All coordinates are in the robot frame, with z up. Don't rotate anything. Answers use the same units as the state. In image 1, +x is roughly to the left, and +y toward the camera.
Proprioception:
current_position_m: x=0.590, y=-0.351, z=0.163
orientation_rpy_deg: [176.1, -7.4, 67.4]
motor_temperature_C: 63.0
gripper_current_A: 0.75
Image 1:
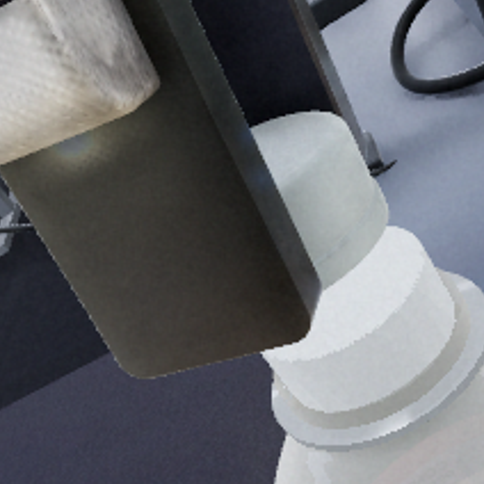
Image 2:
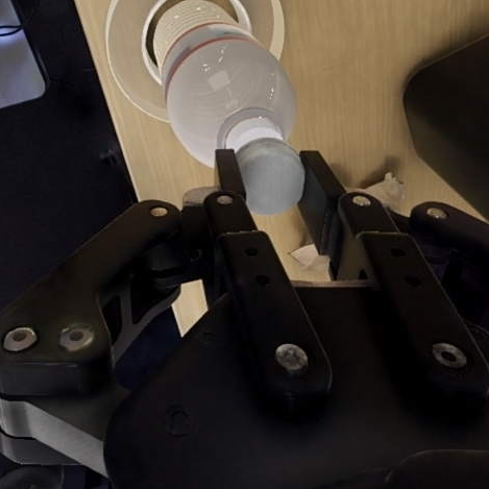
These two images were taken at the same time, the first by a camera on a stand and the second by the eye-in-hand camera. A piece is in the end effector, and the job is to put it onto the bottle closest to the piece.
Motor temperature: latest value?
63.0 C
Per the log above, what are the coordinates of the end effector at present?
x=0.590, y=-0.351, z=0.163
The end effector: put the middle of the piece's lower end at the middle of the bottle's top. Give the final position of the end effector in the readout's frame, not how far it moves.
x=0.586, y=-0.351, z=0.156
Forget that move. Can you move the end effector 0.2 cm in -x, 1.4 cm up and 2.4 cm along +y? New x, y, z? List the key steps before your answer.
Now at x=0.590, y=-0.351, z=0.163
Move by x=-0.002, y=0.024, z=0.014
x: 0.590 - 0.002 = 0.588
y: -0.351 + 0.024 = -0.327
z: 0.163 + 0.014 = 0.177
Answer: x=0.588, y=-0.327, z=0.177
